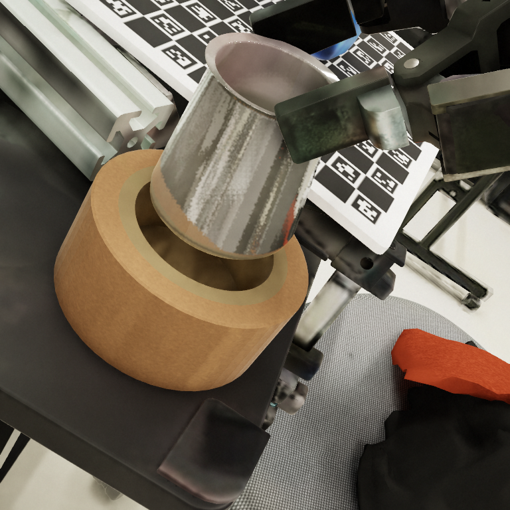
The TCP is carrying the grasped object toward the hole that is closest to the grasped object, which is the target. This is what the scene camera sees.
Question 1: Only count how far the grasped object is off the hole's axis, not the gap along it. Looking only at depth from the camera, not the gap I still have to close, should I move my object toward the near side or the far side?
Toward the near side.

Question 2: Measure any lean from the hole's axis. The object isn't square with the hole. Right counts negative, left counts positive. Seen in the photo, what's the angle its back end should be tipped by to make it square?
-8°

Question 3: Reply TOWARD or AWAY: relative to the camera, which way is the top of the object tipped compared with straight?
TOWARD
